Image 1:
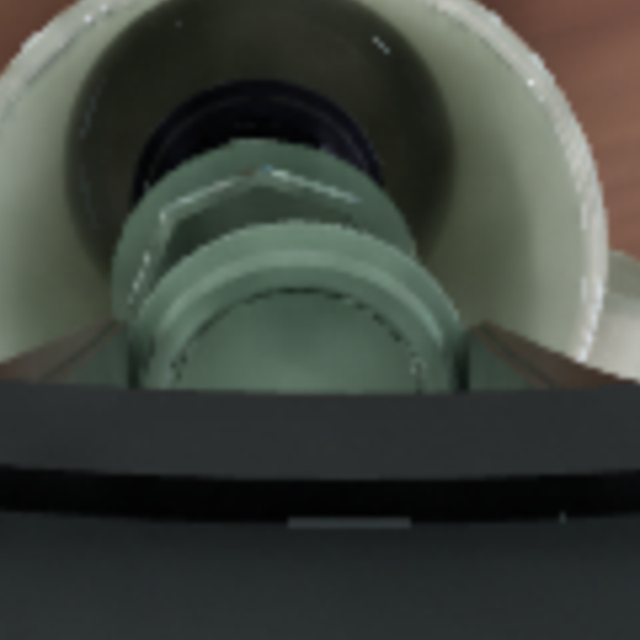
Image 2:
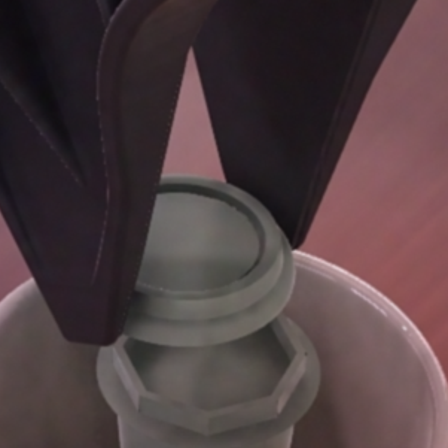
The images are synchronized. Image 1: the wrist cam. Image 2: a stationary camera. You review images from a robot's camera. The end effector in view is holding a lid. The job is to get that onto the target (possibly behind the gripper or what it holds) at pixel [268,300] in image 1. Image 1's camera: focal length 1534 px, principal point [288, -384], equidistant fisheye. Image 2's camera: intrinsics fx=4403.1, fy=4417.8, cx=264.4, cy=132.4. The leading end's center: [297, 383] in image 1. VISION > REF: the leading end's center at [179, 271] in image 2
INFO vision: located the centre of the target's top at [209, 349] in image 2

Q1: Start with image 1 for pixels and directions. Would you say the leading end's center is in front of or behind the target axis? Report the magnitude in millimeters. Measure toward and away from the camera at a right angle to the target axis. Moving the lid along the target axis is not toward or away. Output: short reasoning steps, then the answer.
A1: Image 1: leading end at [297, 383], target at [268, 300]
Image 2: leading end at [179, 271], target at [209, 349]
Let g be the gap along the axis, d the offset away from image 1's camera, and s the offset to the right in image 1
s ≈ 1.8 mm
In image 1 it looks 9.2 mm out along the axis: 0.29 g + 0.96 d - 0.02 s = 9.2
In image 2 it looks 12.0 mm out along the axis: 0.72 g + 0.43 d - 0.54 s = 12.0
Solving: g = 15.0 mm, d = 5.1 mm
Answer: behind, 5.1 mm
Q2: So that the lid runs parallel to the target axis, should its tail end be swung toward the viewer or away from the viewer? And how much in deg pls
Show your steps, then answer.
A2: If it were straight, the lid would be seen about 20° from end-on
It's seen about 21° from end-on
Its tail end leans 21 - 20 = 1° away from the viewer, so its leading end points toward the viewer
Answer: toward, 1°
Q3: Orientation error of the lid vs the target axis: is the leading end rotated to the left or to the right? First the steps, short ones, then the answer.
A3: Leading end at [297, 383]
10 mm back along its center line: [297, 418]
If it were straight, that would be at [303, 416]
The difference has a component of 5.7 px to the left
At about 10.33 px/mm, that's 5.7 / 10.33 = 0.6 mm
Its tail end leans asin(0.6 / 10) = 3° that way, so its leading end points to the right
Answer: right
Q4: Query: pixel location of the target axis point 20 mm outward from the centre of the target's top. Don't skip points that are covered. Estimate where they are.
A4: [275, 355]
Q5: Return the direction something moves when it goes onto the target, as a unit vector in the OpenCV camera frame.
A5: [-0.05, 0.16, 0.99]
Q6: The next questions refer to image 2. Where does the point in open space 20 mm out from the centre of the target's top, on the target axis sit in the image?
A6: [213, 256]
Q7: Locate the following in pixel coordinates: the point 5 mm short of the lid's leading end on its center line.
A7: [181, 246]
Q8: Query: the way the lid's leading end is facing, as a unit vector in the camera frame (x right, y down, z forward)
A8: [-0.07, 0.78, 0.62]
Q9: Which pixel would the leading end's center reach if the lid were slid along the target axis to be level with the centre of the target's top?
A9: [176, 339]
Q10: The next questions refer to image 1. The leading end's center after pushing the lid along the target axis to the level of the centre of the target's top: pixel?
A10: [290, 341]
